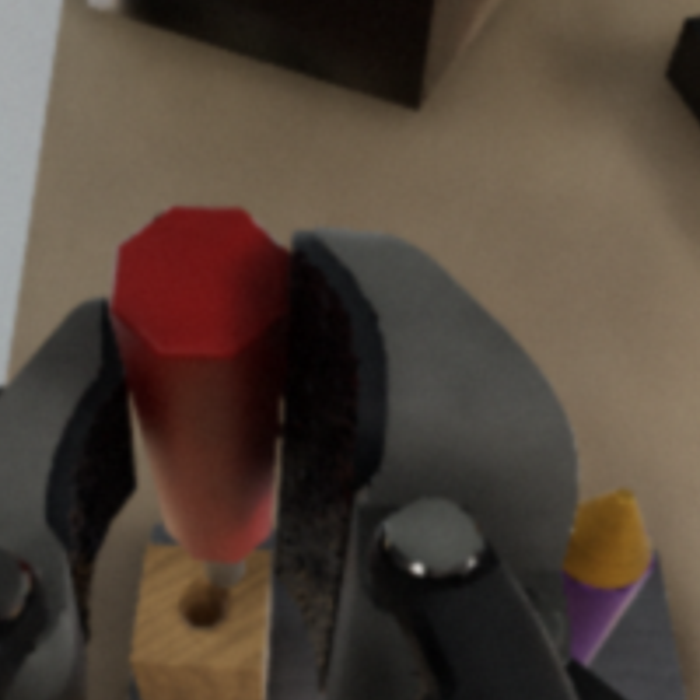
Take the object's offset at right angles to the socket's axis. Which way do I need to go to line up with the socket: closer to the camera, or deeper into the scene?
Deeper into the scene.
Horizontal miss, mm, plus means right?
5.6 mm
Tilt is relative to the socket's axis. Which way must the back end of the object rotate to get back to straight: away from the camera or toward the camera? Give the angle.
Away from the camera, 13°
